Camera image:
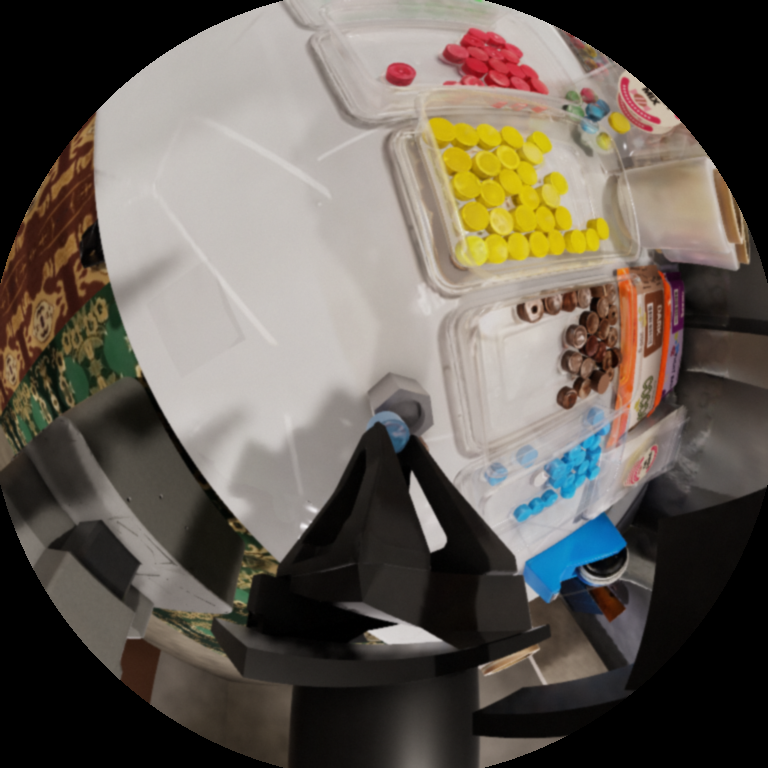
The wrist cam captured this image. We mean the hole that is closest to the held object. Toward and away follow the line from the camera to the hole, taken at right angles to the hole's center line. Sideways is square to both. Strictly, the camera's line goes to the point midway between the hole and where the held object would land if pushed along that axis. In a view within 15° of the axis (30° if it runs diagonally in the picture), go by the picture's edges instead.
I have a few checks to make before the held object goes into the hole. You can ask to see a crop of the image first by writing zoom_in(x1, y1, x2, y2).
zoom_in(270, 340, 440, 510)
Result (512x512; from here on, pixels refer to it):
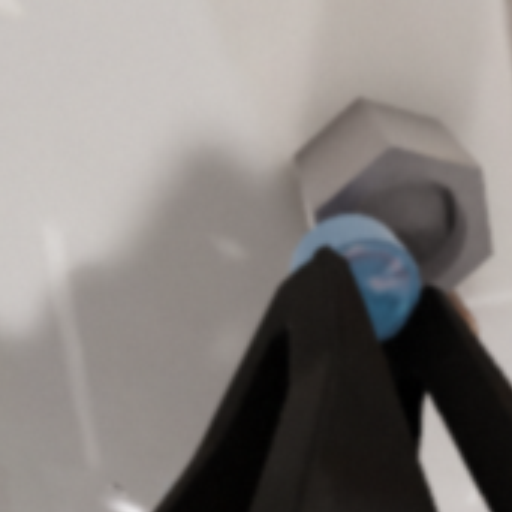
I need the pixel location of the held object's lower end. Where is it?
(344, 265)
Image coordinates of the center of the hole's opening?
(407, 235)
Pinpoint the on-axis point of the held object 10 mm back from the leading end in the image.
(360, 291)
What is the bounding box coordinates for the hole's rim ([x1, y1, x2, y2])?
[344, 177, 467, 290]
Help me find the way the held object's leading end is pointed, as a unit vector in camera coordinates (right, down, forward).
[-0.25, -0.28, 0.93]
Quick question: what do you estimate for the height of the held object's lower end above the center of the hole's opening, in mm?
10.1
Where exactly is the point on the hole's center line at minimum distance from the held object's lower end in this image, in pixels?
(421, 261)
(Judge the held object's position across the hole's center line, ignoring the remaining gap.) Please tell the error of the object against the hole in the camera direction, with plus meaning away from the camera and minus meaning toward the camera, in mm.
-5.7 mm
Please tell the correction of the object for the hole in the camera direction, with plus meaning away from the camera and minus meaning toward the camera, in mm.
+5.7 mm
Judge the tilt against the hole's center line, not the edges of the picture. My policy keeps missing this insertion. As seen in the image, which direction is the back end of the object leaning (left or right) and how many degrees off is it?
Right, 5 degrees
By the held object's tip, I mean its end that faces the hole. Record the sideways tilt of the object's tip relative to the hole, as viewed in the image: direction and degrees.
Left, 5°
